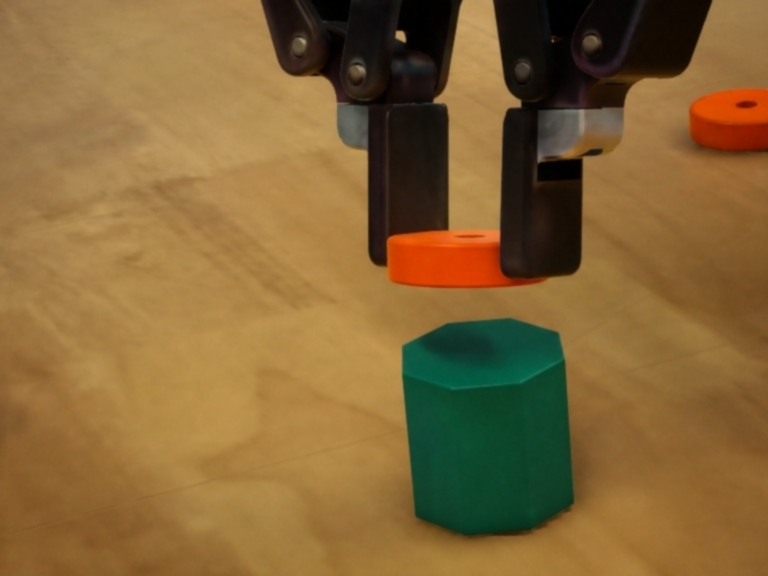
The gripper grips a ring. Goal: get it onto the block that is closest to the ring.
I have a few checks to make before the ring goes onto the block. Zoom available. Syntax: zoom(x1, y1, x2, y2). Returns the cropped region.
zoom(330, 140, 710, 520)
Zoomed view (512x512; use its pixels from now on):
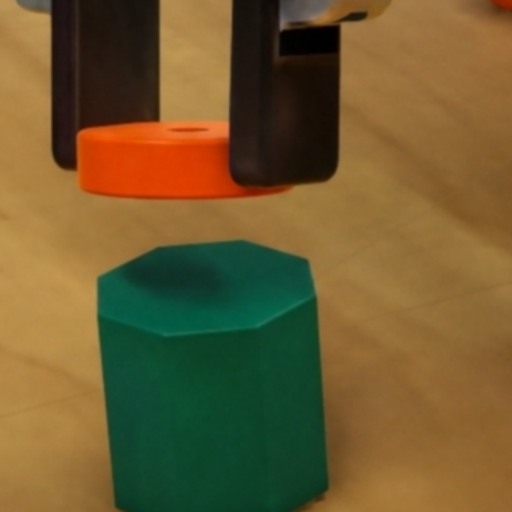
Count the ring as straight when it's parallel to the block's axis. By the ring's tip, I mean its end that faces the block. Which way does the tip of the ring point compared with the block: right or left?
Left
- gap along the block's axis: 17.6 mm
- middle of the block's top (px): (205, 284)
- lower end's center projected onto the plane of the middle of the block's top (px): (194, 283)
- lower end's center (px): (187, 189)
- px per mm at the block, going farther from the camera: 2.4
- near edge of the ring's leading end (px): (190, 200)
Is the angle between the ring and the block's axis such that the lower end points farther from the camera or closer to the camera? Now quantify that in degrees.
16° closer
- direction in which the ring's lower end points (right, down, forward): [0.01, 0.99, 0.11]
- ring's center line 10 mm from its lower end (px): (186, 130)
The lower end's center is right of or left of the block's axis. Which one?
left
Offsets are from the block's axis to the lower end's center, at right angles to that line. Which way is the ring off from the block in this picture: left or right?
left
